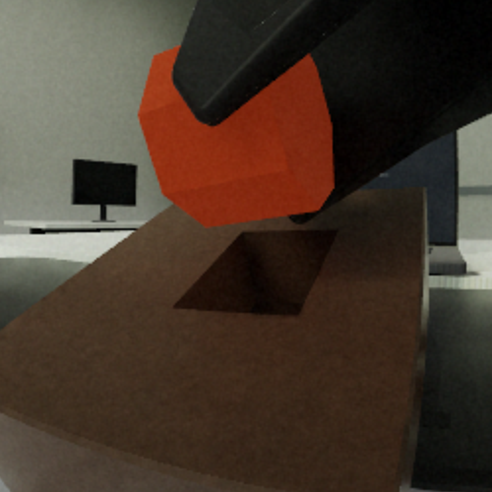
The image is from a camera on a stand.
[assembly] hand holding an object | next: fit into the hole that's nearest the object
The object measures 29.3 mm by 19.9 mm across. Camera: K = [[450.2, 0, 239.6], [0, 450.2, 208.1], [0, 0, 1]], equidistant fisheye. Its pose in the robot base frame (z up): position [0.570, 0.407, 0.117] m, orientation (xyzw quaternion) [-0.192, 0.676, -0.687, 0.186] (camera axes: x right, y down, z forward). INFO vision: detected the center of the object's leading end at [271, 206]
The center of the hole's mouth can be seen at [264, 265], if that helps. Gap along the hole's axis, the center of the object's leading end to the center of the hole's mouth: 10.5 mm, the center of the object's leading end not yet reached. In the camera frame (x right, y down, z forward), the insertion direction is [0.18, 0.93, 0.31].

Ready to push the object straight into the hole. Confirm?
Not yet. Swing the object's tail end 5.3° right and 4.3° toward the camera, pivoting on its leading end. Shift the object 3.0 mm left. Then guide it straight in.
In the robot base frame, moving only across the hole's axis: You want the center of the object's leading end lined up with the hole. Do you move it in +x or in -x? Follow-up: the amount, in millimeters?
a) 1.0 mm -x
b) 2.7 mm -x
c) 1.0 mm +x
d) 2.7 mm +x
d
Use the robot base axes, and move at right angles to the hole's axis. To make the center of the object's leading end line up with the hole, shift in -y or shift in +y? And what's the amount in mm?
+y, 1.1 mm
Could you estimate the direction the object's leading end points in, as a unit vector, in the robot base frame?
[-0.12, -0.36, -0.93]
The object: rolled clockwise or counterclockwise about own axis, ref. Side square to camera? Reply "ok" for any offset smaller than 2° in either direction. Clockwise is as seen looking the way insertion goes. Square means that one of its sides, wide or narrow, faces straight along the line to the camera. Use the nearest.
Clockwise
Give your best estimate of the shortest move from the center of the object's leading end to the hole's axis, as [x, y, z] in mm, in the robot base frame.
[2.7, 1.1, -0.5]
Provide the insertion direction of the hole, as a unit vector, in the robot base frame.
[0.00, -0.38, -0.93]
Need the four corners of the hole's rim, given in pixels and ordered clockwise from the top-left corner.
[242, 231], [339, 229], [298, 316], [171, 307]
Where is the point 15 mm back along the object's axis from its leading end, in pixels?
[247, 120]
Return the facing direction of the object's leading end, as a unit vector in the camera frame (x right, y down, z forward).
[0.27, 0.93, 0.24]
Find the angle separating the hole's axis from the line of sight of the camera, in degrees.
64.1°
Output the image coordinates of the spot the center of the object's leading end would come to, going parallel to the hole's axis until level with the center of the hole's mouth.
[281, 262]
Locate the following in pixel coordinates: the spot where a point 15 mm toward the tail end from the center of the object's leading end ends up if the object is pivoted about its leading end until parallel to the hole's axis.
[255, 118]
